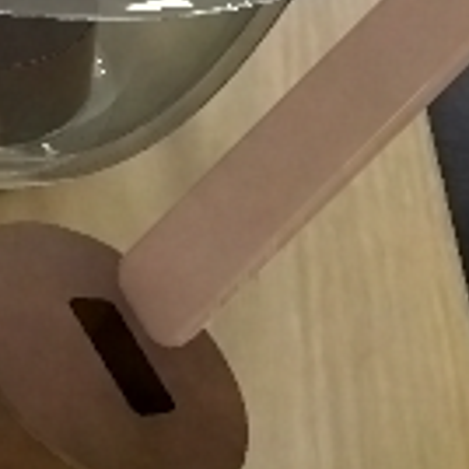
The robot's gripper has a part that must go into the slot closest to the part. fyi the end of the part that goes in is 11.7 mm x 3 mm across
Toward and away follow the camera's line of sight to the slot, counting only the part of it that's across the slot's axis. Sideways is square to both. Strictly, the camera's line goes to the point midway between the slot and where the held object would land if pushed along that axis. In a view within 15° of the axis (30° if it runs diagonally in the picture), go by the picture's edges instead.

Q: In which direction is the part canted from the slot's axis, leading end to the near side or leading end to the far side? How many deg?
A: 8° to the near side
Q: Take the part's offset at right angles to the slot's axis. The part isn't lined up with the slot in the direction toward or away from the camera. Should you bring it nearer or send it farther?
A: Nearer
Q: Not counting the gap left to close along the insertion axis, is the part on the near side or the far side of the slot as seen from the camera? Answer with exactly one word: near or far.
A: far
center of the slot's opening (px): [123, 355]
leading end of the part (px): [139, 314]
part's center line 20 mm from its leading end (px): [275, 180]
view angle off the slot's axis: 56°
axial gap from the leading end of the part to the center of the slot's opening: 3.8 mm
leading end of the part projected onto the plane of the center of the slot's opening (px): [121, 336]
